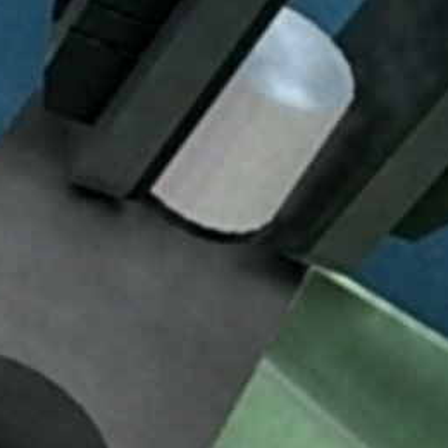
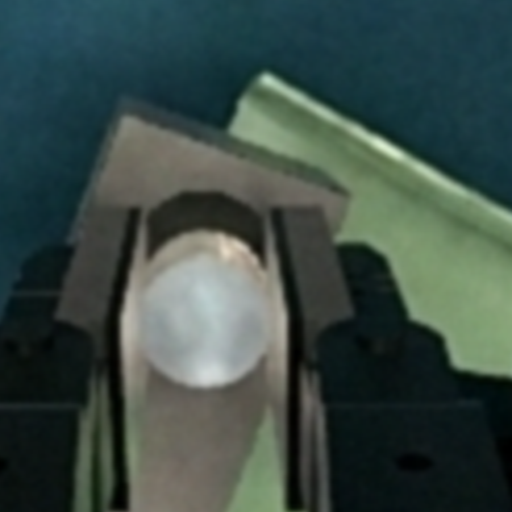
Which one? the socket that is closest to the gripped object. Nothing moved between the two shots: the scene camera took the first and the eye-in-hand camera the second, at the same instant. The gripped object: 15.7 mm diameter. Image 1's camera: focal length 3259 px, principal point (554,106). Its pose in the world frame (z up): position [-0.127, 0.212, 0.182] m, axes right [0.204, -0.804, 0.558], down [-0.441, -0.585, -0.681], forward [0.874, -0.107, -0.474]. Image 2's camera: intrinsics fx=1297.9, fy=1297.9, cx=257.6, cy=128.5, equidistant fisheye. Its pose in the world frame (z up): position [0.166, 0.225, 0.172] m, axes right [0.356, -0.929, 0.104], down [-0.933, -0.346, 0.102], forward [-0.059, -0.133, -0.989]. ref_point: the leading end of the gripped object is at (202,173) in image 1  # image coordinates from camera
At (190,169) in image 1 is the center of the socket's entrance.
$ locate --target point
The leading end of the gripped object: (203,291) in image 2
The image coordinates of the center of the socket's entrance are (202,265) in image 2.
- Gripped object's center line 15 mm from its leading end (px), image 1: (275,61)
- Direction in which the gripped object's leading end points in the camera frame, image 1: [-0.51, 0.70, 0.50]
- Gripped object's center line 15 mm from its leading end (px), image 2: (204,320)
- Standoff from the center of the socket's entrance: 2.1 mm
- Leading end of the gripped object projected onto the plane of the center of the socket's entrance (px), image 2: (202,287)
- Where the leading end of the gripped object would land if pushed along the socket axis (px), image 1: (190,188)

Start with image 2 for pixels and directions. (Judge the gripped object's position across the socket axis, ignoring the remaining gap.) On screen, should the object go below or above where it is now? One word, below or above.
above

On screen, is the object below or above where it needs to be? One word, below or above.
below

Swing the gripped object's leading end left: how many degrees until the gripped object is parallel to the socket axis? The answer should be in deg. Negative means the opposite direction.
3.4

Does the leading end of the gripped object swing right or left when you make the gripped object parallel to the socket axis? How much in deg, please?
Left, 3.4°

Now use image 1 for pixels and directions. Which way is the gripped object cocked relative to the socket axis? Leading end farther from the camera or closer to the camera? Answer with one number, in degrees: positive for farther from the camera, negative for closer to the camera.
1.5

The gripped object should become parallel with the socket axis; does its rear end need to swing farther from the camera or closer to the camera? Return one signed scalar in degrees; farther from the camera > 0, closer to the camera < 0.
1.5
